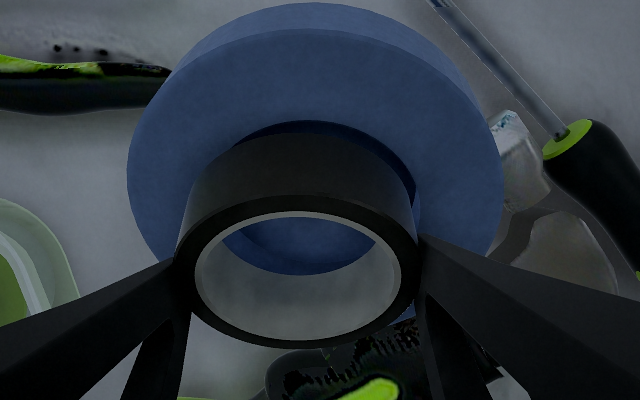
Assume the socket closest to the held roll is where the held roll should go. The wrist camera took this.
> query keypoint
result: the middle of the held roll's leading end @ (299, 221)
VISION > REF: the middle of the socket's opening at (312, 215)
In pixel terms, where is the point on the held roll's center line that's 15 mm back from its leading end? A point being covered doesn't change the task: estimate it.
(298, 273)
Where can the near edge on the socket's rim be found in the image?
(325, 121)
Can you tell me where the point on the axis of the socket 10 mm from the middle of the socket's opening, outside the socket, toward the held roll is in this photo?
(309, 242)
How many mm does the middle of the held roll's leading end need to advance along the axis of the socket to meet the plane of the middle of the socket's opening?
6.1 mm
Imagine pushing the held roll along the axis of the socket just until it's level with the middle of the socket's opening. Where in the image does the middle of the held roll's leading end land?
(301, 206)
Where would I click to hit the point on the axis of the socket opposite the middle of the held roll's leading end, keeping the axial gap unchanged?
(310, 231)
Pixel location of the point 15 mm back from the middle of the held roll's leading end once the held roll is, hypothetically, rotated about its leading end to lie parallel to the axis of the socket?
(293, 267)
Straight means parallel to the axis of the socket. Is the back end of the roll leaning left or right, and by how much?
Right, 5°
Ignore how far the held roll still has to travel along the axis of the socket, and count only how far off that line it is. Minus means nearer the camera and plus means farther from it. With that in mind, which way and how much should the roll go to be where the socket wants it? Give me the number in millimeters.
+2.5 mm
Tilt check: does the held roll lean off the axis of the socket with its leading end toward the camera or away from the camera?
toward
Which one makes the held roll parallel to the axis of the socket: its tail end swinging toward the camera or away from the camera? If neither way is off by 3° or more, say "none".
toward
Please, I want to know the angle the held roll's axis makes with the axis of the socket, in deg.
8°
